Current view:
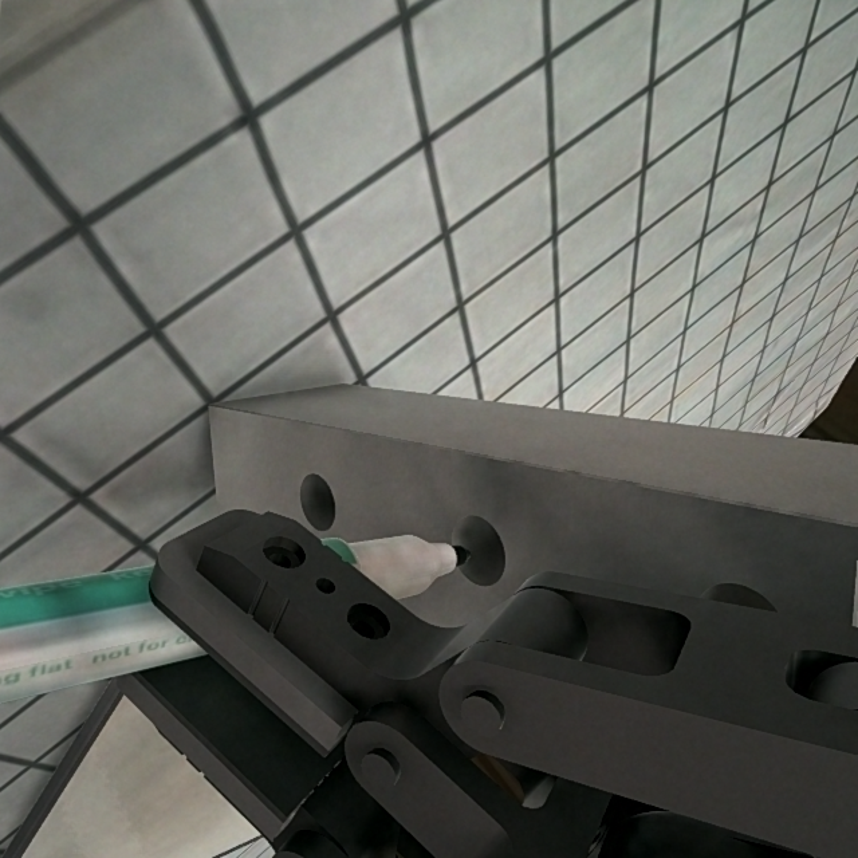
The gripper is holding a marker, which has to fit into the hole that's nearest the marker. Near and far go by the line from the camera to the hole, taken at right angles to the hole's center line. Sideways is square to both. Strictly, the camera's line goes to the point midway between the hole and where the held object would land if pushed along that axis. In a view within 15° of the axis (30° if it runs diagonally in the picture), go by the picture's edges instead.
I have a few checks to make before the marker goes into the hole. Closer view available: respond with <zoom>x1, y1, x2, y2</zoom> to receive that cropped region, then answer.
<zoom>340, 460, 550, 670</zoom>
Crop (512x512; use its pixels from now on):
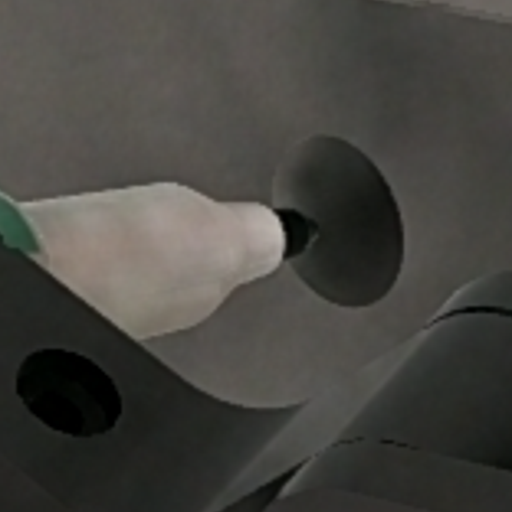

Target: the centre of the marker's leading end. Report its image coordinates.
[314, 227]

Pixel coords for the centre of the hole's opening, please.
[335, 221]

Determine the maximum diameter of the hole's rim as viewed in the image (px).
179 px

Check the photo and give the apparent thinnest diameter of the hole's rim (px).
123 px

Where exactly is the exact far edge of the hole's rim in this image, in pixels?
[279, 243]

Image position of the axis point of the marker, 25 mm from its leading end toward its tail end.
[94, 270]

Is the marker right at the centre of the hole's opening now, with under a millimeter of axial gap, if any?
Yes

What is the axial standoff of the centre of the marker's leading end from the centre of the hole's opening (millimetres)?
0.4 mm

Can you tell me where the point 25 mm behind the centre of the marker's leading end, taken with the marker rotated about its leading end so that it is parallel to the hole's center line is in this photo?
[100, 311]

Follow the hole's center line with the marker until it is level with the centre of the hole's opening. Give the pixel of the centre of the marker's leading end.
[317, 226]

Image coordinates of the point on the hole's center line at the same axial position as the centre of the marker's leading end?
[332, 222]

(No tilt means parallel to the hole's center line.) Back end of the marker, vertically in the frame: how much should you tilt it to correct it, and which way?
7°, down

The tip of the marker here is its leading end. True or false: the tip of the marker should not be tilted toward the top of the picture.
False

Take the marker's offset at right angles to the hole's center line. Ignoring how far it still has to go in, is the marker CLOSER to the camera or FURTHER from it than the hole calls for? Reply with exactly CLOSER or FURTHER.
FURTHER

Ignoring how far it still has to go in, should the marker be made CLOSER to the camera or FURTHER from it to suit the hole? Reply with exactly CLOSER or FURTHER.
CLOSER
